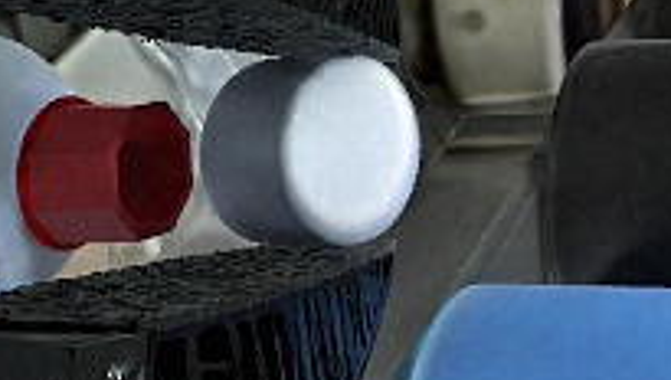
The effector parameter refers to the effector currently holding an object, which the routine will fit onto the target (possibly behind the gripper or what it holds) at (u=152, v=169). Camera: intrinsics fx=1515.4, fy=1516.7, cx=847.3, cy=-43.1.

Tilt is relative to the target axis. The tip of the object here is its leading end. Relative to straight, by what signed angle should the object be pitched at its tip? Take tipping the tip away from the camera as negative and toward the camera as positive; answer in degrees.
+16.7°

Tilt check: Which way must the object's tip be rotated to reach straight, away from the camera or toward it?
The tip must be rotated 16.7° toward the camera.

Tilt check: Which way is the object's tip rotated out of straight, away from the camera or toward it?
The tip is rotated 16.7° away from the camera.

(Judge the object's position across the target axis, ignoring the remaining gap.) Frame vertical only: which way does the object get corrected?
Toward the bottom

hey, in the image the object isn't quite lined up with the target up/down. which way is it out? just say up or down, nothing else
up

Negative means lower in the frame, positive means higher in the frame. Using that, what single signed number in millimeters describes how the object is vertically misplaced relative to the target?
+1.7 mm
